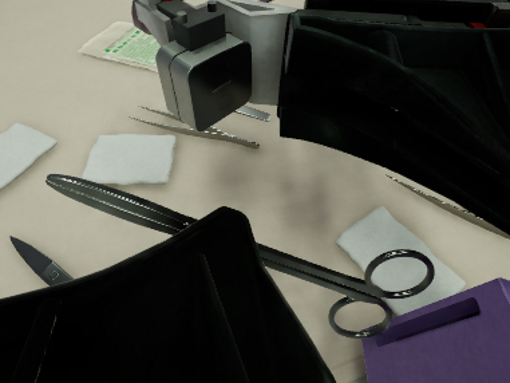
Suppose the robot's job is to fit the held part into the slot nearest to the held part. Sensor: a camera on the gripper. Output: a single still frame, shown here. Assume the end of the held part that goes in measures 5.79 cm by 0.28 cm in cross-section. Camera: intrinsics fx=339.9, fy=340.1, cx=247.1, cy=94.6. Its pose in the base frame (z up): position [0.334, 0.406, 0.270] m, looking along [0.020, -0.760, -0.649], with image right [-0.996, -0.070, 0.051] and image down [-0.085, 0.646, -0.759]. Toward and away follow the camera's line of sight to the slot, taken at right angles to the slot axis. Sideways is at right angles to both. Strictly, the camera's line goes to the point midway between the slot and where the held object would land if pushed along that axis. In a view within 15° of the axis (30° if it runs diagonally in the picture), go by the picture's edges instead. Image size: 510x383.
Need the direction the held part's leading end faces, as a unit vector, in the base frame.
[-0.92, 0.05, -0.39]

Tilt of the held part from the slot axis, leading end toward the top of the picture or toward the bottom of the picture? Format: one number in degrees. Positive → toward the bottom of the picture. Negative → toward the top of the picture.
+2.9

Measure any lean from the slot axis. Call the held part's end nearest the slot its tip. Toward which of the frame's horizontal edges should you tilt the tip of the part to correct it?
Toward the top edge

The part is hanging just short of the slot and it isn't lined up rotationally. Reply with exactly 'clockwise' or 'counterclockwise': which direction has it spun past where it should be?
counterclockwise

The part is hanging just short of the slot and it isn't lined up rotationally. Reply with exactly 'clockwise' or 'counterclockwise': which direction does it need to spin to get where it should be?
clockwise

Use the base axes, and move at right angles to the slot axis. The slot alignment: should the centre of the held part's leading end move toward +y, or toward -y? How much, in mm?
+y, 5 mm

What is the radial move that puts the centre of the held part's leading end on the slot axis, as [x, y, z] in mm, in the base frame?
[0.9, 4.9, -2.1]

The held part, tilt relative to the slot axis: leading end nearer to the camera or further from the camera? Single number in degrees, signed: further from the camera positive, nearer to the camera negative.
-1.2

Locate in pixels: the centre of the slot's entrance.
[420, 324]

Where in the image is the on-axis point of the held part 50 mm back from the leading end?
[311, 272]

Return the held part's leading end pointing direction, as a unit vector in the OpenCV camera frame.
[0.89, 0.41, 0.19]

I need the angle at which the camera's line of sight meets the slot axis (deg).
44.0°

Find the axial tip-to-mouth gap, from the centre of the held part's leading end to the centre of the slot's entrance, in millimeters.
9 mm

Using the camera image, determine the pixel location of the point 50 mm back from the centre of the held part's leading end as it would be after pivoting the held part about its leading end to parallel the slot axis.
[311, 279]

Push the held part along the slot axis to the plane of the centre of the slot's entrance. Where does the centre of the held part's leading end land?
[421, 310]

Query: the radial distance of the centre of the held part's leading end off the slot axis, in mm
5 mm
